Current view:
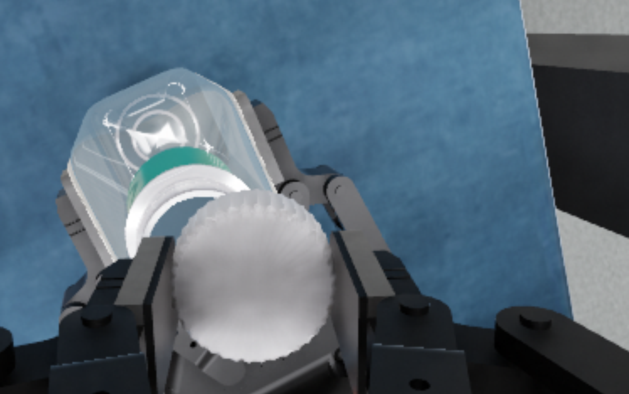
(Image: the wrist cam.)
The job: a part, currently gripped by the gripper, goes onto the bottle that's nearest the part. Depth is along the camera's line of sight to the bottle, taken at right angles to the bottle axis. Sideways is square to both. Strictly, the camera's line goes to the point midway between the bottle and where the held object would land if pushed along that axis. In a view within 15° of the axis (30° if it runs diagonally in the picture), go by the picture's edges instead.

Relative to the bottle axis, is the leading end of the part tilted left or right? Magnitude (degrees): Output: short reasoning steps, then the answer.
Leading end at [252, 264]
10 mm back along its center line: [253, 280]
If it were straight, that would be at [261, 279]
The difference has a component of 8.2 px left
At about 4.58 px/mm, that's 8.2 / 4.58 = 1.8 mm
Its tail end leans asin(1.8 / 10) = 10° that way, so its leading end points right
Final answer: 10 degrees right

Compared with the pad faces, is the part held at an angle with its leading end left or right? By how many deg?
0 degrees

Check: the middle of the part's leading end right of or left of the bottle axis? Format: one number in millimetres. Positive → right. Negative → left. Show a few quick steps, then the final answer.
Leading end at [252, 264], bottle at [202, 249]
Gap along the axis ≈ 14.6 mm
Pushed straight on, it lands at [241, 245]
Its miss has a component of 36.6 px right
Scale that way ≈ 3.99 px/mm
Offset = 36.6 / 3.99 = 9.2 mm
Final answer: +9.2

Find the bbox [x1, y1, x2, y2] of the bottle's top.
[141, 190, 260, 306]

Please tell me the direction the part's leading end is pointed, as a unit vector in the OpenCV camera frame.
[-0.03, -0.20, 0.98]
